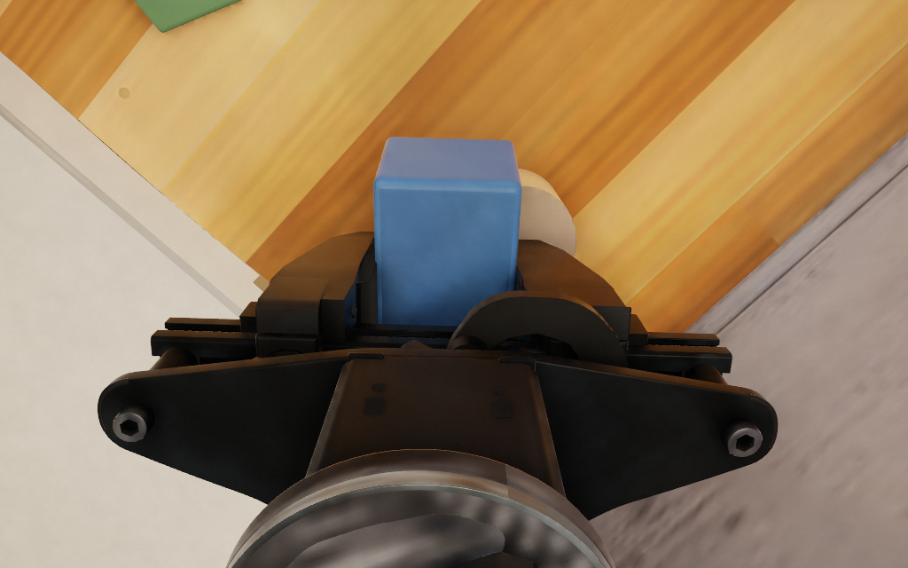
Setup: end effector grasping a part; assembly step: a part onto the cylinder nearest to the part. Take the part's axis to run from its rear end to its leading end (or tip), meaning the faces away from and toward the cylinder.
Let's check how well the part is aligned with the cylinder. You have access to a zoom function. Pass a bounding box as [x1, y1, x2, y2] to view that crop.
[250, 0, 700, 450]
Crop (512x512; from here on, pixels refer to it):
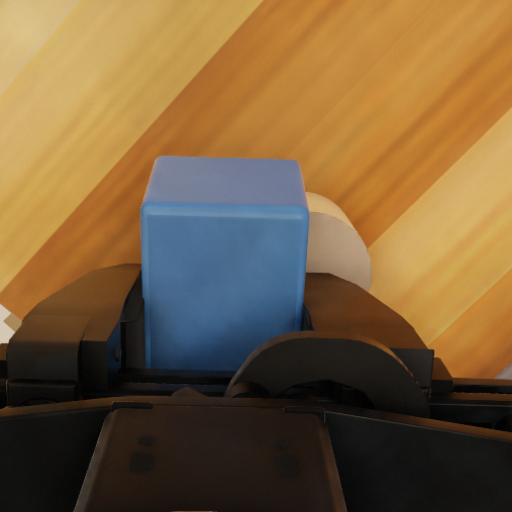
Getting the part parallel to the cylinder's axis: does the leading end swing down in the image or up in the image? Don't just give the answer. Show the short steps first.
Leading end at (224, 294)
20 mm back along its center line: (222, 338)
If it were straight, that would be at (221, 322)
The difference has a component of 16.7 px down in the image
At about 5.03 px/mm, that's 16.7 / 5.03 = 3.3 mm
Its rear end leans asin(3.3 / 20) = 9° that way, so its leading end points up in the image
So: down
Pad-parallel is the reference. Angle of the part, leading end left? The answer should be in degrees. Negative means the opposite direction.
0
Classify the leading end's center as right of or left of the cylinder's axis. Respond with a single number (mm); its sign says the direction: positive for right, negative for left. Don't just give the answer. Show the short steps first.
Leading end at (224, 294), cylinder at (306, 276)
Gap along the axis ≈ 5.8 mm
Pushed straight on, it lands at (224, 287)
Its miss has a component of 81.6 px left
Scale that way ≈ 4.6 px/mm
Offset = 81.6 / 4.6 = 17.7 mm
So: -17.7
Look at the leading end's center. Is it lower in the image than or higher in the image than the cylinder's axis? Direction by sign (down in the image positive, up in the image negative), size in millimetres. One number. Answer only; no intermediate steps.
2.6
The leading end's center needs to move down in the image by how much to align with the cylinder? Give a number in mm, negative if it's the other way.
-2.6
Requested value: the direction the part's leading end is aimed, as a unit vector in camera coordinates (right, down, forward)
[0.01, -0.45, 0.89]
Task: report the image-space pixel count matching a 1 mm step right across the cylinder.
4.6
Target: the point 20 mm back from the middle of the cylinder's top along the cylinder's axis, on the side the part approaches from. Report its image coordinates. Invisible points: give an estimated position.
(313, 301)
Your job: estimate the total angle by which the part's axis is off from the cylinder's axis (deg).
10
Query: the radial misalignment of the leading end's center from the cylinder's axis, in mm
17.9
